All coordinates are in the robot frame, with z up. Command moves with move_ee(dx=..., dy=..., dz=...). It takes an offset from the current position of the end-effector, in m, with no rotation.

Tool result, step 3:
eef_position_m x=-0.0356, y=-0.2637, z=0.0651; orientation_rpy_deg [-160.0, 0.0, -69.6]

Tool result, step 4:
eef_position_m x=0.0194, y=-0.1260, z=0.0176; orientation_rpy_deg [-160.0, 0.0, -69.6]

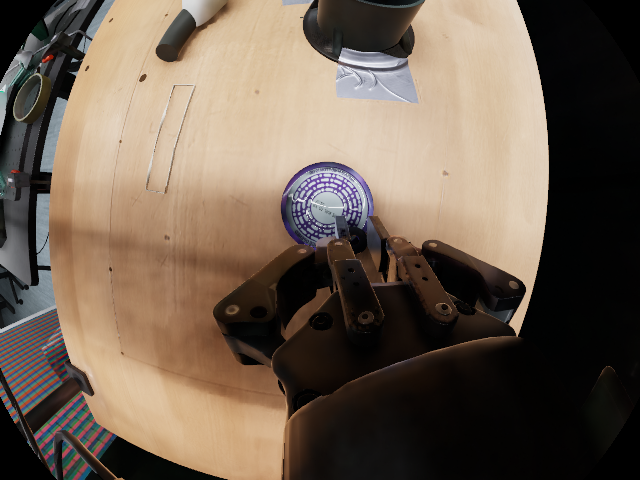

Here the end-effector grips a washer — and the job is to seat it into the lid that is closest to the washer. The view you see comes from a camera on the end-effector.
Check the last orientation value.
[-160.0, 0.0, -69.6]
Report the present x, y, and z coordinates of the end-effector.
x=0.0194, y=-0.1260, z=0.0176
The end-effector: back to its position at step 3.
move_ee(dx=-0.0550, dy=-0.1377, dz=0.0475)
